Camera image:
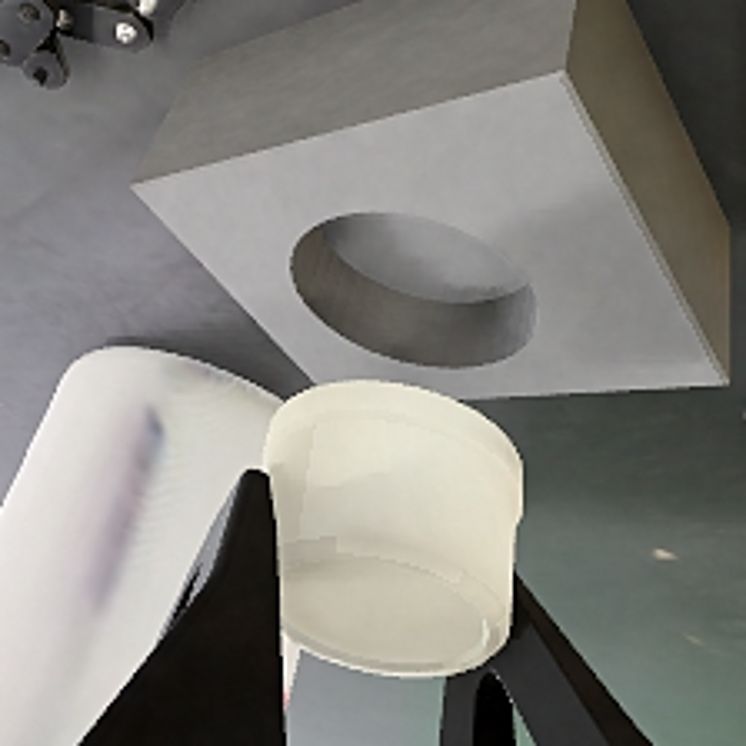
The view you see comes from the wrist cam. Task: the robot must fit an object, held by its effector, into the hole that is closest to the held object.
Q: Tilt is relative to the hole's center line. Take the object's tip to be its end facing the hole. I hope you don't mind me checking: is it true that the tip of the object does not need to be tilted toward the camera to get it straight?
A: No
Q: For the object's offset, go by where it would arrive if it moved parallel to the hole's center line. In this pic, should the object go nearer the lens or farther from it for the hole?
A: Nearer
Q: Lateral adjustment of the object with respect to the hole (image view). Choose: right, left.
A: Left
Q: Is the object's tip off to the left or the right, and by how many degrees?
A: The left, 6°
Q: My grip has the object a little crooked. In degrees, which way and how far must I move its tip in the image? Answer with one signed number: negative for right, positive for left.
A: -6°
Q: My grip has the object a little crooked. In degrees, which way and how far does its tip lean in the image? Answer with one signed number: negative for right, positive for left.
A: 6°
